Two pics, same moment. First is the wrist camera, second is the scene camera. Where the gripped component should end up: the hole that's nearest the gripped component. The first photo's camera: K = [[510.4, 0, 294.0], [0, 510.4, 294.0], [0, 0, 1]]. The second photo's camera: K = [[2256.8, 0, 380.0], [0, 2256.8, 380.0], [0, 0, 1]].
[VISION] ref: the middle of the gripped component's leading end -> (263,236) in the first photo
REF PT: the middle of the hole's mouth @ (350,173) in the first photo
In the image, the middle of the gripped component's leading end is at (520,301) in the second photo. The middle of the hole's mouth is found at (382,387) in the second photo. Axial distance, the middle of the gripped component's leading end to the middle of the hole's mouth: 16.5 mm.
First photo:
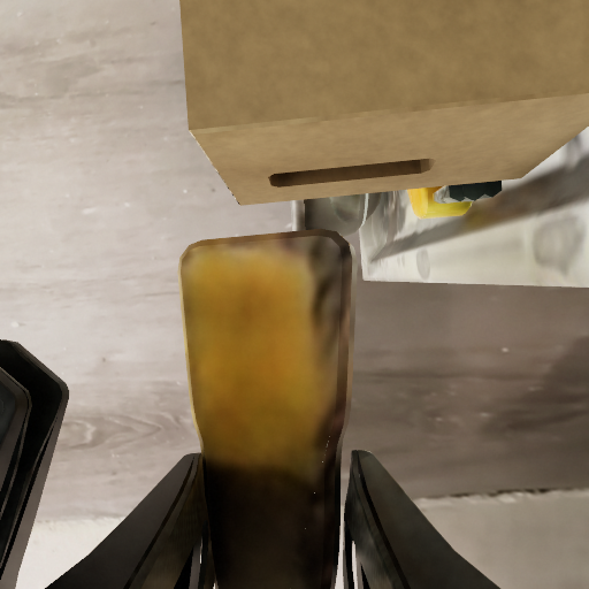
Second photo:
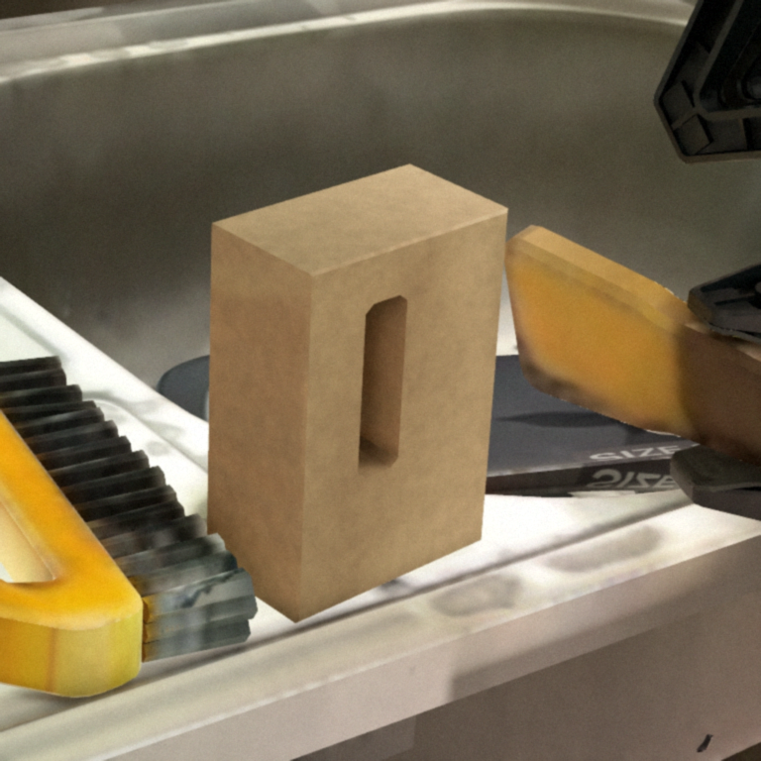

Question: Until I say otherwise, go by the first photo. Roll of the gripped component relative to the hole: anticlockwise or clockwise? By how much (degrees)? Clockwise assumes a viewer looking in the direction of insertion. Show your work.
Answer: Across its leading end, its midline runs from (191,243) to (341,228)
Matched to the hole, that would run from (184,240) to (343,231)
So it's rolled about 14° anticlockwise
Answer: 14 deg anticlockwise

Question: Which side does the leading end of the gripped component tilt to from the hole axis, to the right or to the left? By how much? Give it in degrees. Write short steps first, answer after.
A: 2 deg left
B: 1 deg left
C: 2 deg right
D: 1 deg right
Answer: Leading end at (263,236)
50 mm back along its center line: (273,501)
If it were straight, that would be at (284,501)
The difference has a component of 10.3 px to the left
At about 5.36 px/mm, that's 10.3 / 5.36 = 1.9 mm
Its back end leans asin(1.9 / 50) = 2° that way, so its leading end points to the right
Answer: C

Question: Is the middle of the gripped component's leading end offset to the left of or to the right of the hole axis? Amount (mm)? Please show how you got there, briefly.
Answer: Leading end at (263,236), hole at (350,173)
Gap along the axis ≈ 16.5 mm
Pushed straight in, it lands at (256,153)
Its miss has a component of 91.2 px to the left
Scale that way ≈ 4.7 px/mm
Offset = 91.2 / 4.7 = 19.4 mm
Answer: 19.4 mm left

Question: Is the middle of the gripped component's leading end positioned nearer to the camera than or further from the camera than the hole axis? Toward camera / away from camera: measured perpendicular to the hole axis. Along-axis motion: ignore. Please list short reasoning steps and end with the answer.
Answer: The first photo: leading end at (263,236), hole at (350,173)
The second photo: leading end at (520,301), hole at (382,387)
Let g be the gap along the axis, d the offset away from the first photo's camera, and s the offset to the right in the first photo
s ≈ -19.4 mm
In the first photo it looks 9.7 mm out along the axis: 0.96 g + 0.29 d + 0.02 s = 9.7
In the second photo it looks 15.1 mm out along the axis: 0.77 g - 0.51 d + 0.38 s = 15.1
Solving: g = 16.4 mm, d = -19.4 mm
Answer: Nearer

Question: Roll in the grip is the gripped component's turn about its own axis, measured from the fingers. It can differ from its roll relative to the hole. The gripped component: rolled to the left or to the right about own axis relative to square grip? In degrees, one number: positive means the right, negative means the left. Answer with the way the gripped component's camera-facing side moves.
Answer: -18

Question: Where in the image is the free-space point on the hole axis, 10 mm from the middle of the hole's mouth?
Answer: (354,216)

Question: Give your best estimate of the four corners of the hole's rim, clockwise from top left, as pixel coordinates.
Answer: (267,174), (438,157), (428,172), (272,187)

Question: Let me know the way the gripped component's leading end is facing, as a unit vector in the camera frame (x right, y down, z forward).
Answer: [-0.04, -1.00, 0.07]

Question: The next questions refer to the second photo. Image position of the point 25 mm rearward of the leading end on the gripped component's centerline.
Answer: (619,344)

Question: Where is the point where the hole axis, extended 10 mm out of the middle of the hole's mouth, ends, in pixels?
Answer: (417,407)

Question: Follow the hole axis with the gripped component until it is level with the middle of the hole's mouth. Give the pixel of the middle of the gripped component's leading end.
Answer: (460,272)
